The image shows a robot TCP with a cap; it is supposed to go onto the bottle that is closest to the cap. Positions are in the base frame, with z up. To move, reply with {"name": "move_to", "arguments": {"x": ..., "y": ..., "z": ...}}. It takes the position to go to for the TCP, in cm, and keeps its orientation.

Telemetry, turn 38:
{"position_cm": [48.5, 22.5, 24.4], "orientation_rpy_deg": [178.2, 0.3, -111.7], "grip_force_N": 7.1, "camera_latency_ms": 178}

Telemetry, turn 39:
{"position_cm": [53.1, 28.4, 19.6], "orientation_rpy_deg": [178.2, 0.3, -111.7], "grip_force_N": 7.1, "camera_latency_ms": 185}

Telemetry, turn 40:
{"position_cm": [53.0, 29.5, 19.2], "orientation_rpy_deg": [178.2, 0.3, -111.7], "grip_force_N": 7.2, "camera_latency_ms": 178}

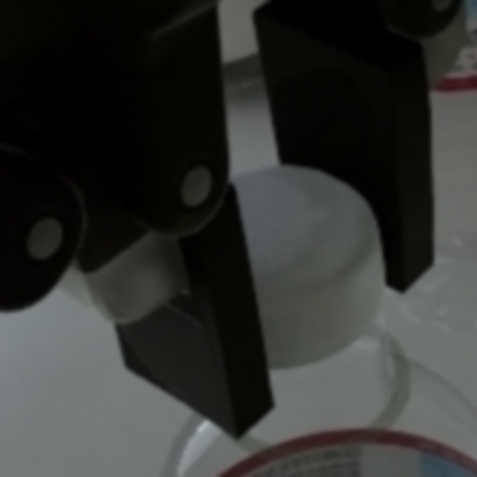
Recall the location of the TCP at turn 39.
[53.1, 28.4, 19.6]
